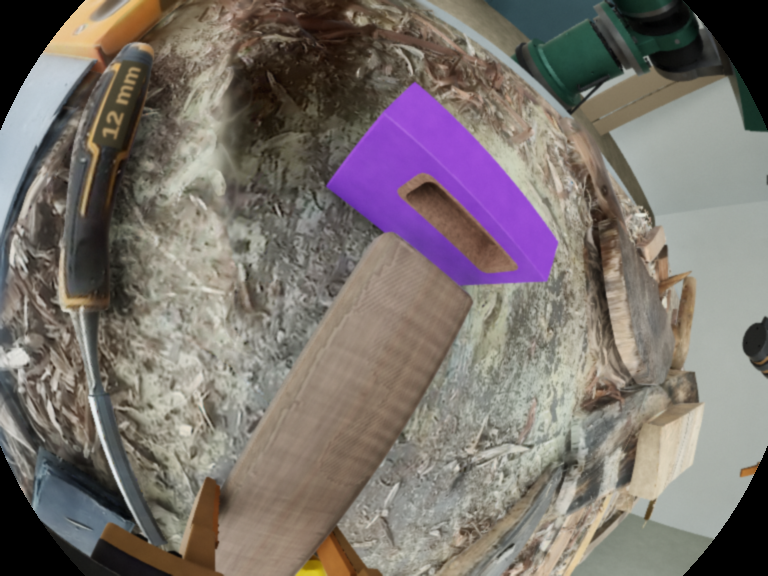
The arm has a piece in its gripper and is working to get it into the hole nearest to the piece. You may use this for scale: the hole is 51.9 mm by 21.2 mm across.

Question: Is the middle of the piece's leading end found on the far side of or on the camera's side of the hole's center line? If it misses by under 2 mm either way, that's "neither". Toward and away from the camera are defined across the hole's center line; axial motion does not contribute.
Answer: far side
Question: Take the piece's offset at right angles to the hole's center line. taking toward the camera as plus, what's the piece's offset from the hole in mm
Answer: -6.5 mm
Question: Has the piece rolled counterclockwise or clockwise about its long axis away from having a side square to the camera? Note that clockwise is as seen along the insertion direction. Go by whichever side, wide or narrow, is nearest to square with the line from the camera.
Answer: clockwise
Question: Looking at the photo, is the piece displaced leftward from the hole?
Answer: Yes
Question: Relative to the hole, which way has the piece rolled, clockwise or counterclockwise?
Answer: counterclockwise
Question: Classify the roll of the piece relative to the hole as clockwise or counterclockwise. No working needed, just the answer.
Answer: counterclockwise
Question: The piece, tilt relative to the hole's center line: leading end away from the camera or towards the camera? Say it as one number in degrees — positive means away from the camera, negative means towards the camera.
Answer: 0
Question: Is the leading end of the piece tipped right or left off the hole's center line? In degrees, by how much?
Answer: right, 1°
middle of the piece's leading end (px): [427, 267]
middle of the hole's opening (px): [460, 230]
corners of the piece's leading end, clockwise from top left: [376, 236], [393, 227], [477, 299], [453, 299]
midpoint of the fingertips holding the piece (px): [269, 516]
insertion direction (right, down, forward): [0.50, -0.83, 0.26]
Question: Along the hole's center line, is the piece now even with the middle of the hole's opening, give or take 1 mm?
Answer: no
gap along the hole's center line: 19.5 mm
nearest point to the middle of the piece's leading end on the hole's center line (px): [440, 267]
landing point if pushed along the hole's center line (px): [447, 231]
